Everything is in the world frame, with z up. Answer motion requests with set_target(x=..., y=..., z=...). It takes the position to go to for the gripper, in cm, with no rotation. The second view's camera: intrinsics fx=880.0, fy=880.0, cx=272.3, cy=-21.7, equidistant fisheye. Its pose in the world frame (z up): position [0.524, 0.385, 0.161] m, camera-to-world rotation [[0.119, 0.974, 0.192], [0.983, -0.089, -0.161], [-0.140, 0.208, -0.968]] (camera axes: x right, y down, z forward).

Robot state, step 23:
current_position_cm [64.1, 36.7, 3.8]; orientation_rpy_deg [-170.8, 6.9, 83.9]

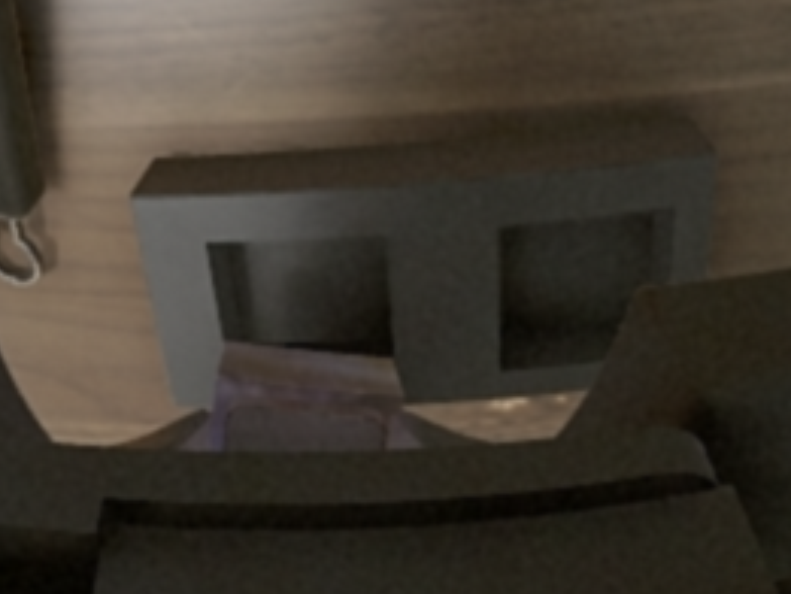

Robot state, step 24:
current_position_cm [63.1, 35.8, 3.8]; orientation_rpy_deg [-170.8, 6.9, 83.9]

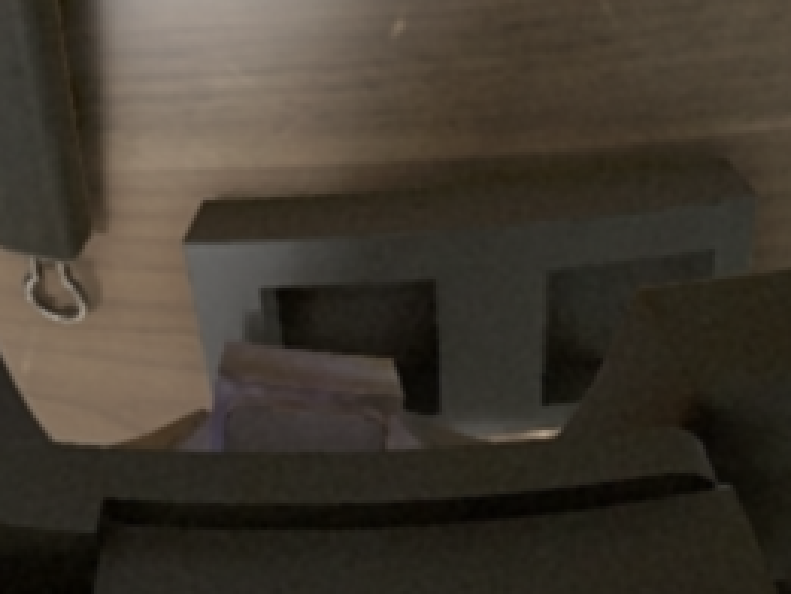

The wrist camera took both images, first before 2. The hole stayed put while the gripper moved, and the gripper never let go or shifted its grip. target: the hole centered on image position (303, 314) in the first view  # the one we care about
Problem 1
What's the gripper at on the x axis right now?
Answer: 63.1
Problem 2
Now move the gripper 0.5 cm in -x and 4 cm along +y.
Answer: set_target(x=62.6, y=39.8, z=3.8)
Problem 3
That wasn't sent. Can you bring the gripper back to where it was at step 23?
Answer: set_target(x=64.1, y=36.7, z=3.8)
